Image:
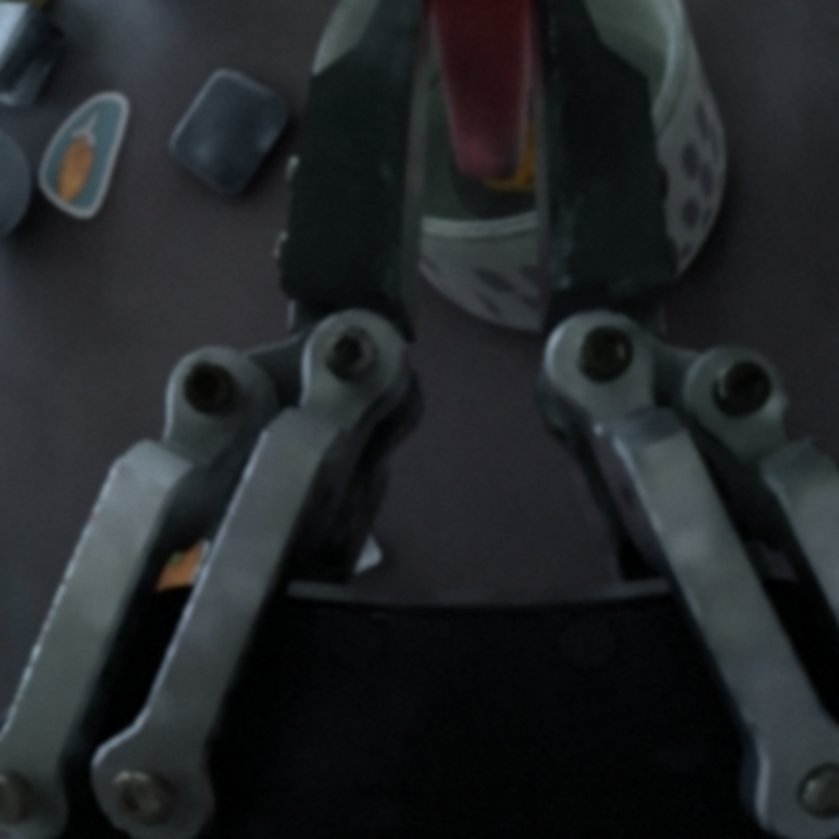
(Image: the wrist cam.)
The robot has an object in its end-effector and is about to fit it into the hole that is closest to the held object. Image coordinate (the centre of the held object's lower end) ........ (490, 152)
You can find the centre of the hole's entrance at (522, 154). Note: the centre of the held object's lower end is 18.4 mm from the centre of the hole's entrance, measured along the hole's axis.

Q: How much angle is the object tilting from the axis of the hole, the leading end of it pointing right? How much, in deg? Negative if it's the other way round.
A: -16

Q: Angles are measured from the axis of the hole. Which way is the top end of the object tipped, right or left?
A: It's tipped right.

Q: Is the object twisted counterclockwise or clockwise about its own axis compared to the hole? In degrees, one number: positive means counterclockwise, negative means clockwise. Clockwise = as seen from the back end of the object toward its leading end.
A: -7

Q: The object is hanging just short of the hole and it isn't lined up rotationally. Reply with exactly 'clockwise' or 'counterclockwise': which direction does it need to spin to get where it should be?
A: counterclockwise

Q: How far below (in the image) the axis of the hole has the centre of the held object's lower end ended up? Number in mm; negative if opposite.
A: 7

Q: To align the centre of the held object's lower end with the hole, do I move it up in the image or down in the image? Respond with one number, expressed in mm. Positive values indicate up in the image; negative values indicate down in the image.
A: 7

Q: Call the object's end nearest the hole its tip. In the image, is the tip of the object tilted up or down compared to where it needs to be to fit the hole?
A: up

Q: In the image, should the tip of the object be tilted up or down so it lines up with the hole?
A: down
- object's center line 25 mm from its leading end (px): (488, 113)
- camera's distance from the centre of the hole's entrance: 21.4 cm
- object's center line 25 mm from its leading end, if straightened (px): (458, 108)
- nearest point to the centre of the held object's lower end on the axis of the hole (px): (504, 127)
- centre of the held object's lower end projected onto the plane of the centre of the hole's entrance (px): (510, 178)
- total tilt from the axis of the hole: 16 deg
